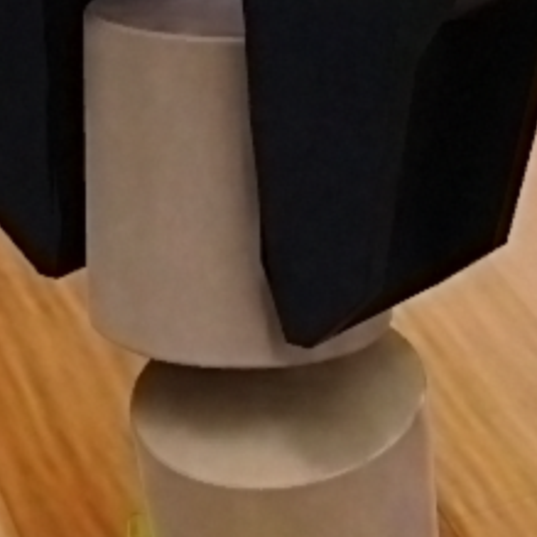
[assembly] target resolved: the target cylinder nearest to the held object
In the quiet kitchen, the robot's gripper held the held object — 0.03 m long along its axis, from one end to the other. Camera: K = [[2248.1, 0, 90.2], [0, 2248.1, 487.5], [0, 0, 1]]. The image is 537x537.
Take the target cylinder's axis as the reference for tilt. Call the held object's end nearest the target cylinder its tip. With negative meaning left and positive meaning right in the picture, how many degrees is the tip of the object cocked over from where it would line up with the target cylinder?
-8°

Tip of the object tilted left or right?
Left

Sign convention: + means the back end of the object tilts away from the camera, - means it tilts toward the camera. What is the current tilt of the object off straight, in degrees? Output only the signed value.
+17

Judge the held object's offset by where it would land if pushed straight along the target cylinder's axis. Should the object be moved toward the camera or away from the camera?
toward the camera

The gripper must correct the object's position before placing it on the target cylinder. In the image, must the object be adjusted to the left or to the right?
To the right
